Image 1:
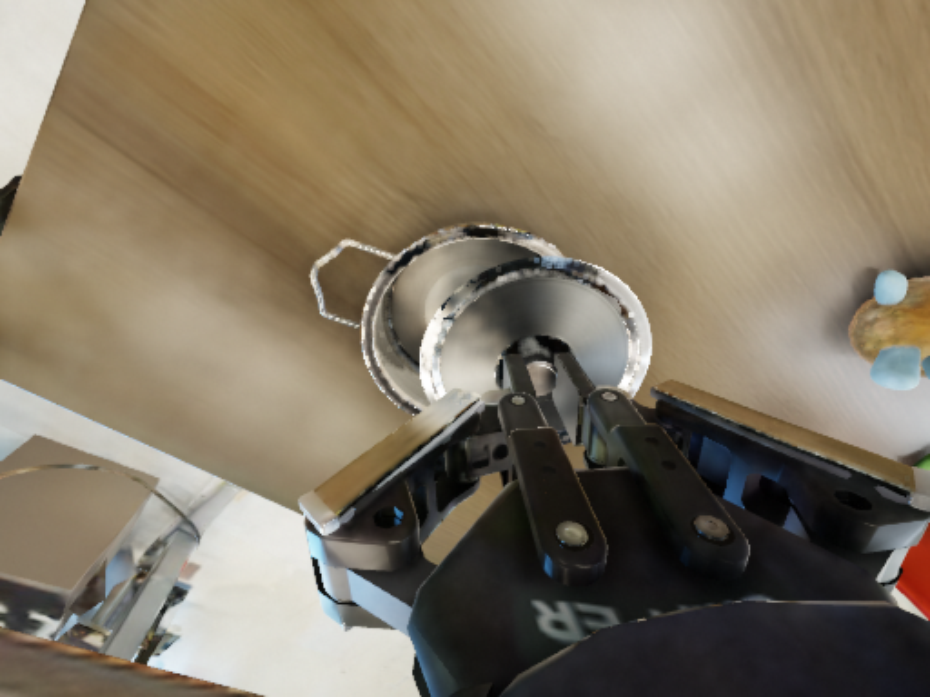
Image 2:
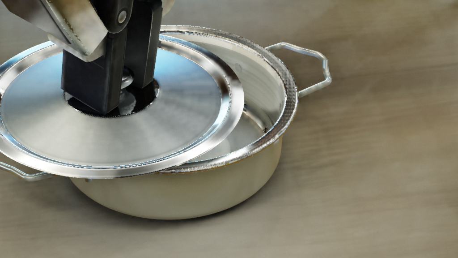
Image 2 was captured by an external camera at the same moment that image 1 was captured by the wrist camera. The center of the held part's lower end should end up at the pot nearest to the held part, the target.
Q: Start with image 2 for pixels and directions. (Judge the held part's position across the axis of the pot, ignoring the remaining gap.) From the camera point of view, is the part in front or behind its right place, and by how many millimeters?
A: In front, 12.2 mm
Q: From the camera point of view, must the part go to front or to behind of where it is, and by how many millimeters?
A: To behind, 12.2 mm
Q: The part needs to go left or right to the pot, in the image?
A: Right
